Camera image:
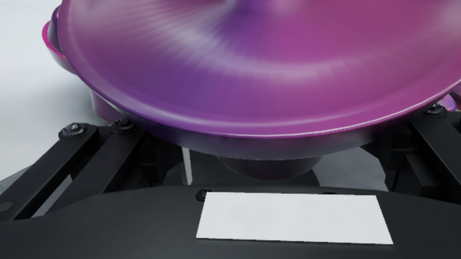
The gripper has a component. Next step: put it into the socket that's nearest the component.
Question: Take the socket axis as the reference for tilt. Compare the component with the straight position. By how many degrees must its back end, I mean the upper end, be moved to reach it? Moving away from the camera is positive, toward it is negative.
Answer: +18°
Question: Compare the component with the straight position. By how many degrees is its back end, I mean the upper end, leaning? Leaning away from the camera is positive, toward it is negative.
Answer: -18°
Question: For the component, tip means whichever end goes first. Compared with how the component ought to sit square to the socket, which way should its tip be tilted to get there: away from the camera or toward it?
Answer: Toward it
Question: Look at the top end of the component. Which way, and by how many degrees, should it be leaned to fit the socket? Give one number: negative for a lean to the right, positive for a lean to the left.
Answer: -12°
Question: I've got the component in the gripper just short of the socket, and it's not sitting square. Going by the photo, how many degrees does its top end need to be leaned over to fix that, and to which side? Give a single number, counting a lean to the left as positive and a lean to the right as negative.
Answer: -12°
